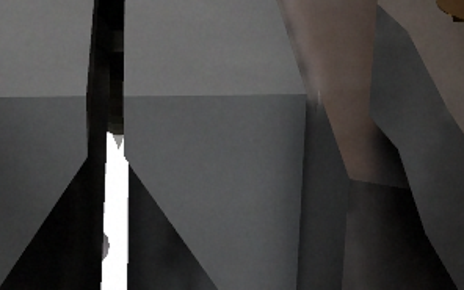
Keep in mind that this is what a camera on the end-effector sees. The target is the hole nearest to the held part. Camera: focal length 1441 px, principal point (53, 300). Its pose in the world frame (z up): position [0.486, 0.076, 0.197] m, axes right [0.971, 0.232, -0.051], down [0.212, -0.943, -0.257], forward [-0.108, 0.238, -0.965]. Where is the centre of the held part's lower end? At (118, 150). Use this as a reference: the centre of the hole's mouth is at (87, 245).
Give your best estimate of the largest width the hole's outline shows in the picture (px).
45
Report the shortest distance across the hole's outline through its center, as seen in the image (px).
42
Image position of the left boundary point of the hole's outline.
(64, 247)
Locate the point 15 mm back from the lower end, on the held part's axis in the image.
(117, 78)
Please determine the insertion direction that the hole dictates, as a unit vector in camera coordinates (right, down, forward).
[0.05, 0.26, 0.97]
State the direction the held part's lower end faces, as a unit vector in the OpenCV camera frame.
[0.05, 0.32, 0.95]
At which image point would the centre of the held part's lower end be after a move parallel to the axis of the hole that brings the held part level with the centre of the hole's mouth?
(120, 242)
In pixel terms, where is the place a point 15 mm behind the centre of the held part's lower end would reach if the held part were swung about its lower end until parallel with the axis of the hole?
(117, 88)
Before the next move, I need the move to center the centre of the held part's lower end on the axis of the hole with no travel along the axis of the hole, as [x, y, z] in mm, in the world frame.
[-3.7, -1.2, 0.0]
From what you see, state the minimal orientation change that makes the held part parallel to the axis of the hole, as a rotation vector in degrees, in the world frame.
[4, 1, 0]
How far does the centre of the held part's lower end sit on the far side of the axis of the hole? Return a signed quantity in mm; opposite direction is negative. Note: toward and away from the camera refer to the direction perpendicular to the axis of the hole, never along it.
0.2
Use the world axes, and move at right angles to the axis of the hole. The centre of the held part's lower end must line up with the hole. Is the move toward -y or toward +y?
-y
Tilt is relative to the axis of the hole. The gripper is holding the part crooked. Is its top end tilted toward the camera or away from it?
away
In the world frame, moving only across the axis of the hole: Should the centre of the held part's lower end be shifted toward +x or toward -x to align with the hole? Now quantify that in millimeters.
3.7 mm -x
